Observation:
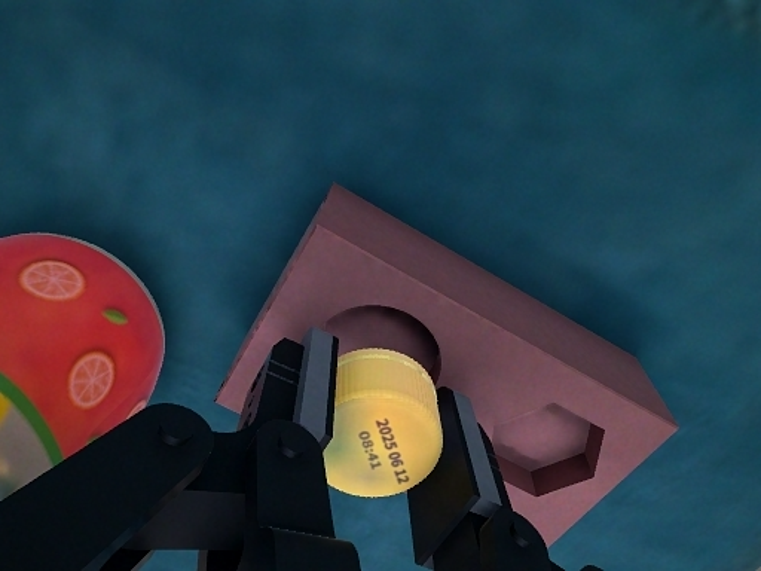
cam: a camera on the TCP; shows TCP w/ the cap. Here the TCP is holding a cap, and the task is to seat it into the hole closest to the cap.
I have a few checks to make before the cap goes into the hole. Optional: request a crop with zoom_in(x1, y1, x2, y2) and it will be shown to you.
zoom_in(270, 290, 500, 520)
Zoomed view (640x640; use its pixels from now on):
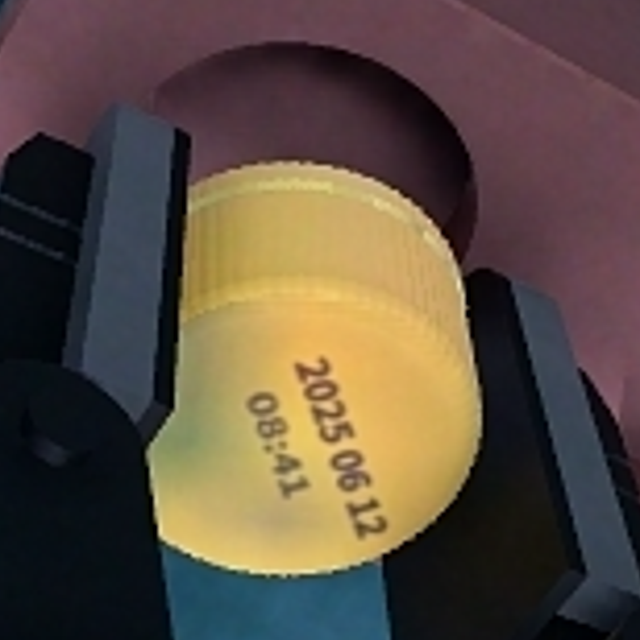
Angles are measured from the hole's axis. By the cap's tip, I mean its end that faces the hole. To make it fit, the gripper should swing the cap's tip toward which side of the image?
Right
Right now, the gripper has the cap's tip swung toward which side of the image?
Left
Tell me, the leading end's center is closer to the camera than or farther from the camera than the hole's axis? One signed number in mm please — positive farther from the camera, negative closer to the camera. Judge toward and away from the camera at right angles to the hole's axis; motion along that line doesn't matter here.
2.2
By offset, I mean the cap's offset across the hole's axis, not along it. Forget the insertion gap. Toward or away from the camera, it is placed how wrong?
Too far away from the camera
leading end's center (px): x=285, y=309
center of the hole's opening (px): x=291, y=203
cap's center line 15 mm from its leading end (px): x=290, y=429
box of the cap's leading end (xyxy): [106, 160, 461, 443]
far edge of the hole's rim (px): x=276, y=348
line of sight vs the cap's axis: 38°
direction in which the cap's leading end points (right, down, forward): [-0.04, -0.45, 0.89]
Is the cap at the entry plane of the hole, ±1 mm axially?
no
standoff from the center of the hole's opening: 12.9 mm
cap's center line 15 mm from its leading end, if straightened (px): x=273, y=428
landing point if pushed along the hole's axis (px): x=294, y=223
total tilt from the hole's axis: 5°
